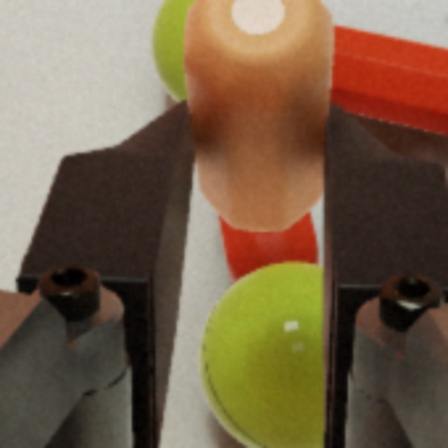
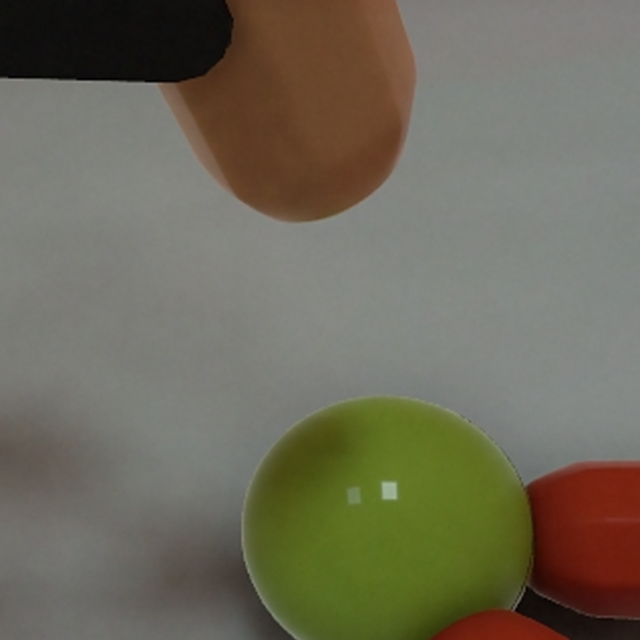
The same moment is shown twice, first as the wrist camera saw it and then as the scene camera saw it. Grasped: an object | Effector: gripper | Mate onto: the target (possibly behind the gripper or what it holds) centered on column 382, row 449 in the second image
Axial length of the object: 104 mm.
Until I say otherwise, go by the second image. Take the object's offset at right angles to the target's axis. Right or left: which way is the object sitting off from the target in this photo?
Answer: right
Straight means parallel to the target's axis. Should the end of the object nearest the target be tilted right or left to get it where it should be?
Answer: left
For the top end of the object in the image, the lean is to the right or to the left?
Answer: left
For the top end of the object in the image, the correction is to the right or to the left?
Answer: right
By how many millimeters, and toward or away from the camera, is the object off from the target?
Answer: 4 mm away from the camera.
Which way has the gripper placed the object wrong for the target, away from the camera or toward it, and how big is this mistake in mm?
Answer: Away from the camera, 4 mm.
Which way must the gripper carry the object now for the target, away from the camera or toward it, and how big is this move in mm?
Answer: Toward the camera, 4 mm.
